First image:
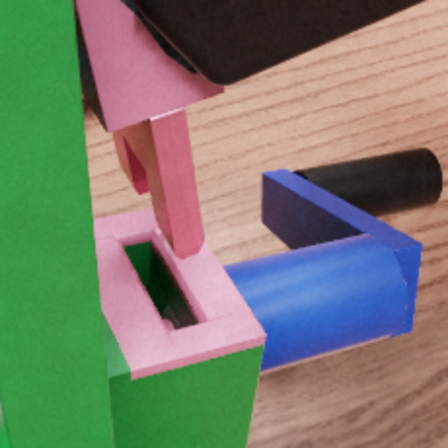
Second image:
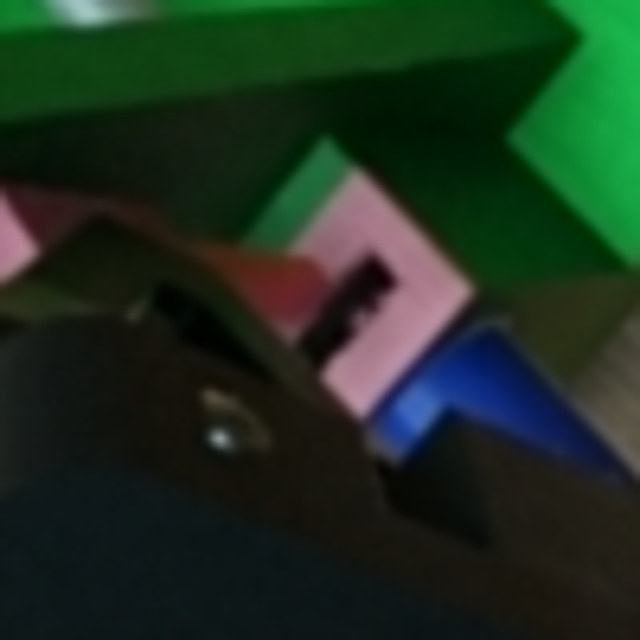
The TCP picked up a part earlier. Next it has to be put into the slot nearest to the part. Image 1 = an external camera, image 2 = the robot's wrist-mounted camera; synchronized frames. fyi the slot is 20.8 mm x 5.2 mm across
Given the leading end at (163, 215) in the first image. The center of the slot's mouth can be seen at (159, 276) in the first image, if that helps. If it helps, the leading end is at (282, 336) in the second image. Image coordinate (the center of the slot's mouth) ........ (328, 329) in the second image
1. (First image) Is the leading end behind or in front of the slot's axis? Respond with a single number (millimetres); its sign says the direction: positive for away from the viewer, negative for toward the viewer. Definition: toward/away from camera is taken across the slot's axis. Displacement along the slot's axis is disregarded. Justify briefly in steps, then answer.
The first image: leading end at (163, 215), slot at (159, 276)
The second image: leading end at (282, 336), slot at (328, 329)
Let g be the gap along the axis, d the offset away from the first image's camera, and s the offset to the right in the first image
s ≈ 0.3 mm
In the first image it looks 8.4 mm out along the axis: 0.75 g + 0.66 d = 8.4
In the second image it looks 5.1 mm out along the axis: 0.51 g - 0.83 d - 0.24 s = 5.1
Solving: g = 10.8 mm, d = 0.4 mm
So: 0.4
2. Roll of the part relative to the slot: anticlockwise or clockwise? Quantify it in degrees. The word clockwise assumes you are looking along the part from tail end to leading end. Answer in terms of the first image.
anticlockwise, 1°
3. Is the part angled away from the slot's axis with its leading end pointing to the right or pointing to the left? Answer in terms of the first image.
right
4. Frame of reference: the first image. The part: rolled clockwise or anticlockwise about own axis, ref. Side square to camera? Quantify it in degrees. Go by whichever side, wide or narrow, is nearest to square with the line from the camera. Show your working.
Across its leading end, its midline runs from (150, 219) to (175, 210)
Square to the camera, that would run from (149, 217) to (176, 212)
So it's rolled about 15° anticlockwise
So: anticlockwise, 15°
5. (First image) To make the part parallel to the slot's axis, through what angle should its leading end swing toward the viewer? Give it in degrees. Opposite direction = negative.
6
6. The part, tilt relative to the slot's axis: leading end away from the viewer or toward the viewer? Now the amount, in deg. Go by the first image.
away, 6°
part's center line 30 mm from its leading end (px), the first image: (122, 10)
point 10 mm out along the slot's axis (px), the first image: (161, 222)
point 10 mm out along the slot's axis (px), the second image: (282, 335)
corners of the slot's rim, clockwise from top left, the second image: (368, 247), (400, 281), (289, 409), (259, 375)
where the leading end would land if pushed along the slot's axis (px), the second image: (332, 330)
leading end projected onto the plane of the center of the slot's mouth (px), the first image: (161, 274)
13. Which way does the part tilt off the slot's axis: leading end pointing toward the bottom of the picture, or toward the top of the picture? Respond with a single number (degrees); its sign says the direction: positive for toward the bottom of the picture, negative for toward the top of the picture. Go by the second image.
8
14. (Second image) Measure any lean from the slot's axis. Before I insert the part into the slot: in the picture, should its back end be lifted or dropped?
Dropped
